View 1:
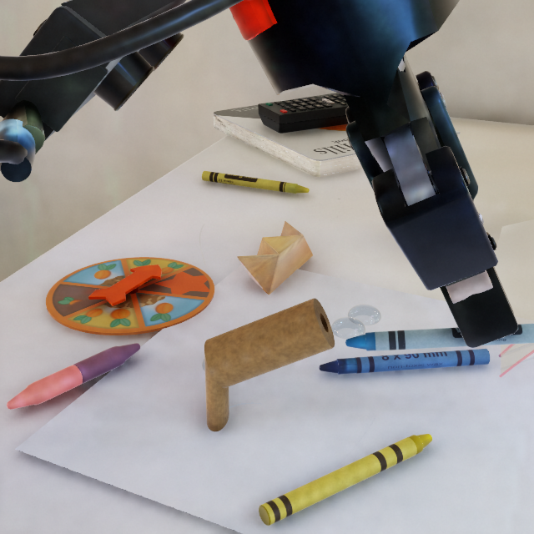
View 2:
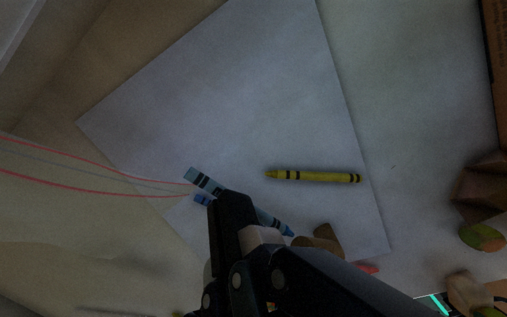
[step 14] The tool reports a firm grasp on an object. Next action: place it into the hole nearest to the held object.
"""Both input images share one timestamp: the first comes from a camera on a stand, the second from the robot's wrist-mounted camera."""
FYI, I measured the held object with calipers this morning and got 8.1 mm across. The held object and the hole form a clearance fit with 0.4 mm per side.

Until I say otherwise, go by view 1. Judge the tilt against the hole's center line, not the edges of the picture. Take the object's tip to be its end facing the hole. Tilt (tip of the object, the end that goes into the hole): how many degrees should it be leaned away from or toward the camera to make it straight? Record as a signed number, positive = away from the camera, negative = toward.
9°
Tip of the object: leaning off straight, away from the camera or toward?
Toward
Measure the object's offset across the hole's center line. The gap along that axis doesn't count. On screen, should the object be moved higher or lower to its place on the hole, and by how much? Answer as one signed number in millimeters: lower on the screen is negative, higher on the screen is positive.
+11.1 mm
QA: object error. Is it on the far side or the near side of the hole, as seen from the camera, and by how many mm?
Far side, 3.4 mm
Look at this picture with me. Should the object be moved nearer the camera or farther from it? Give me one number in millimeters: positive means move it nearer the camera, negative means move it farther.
+3.4 mm
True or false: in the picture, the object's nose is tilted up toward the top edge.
True
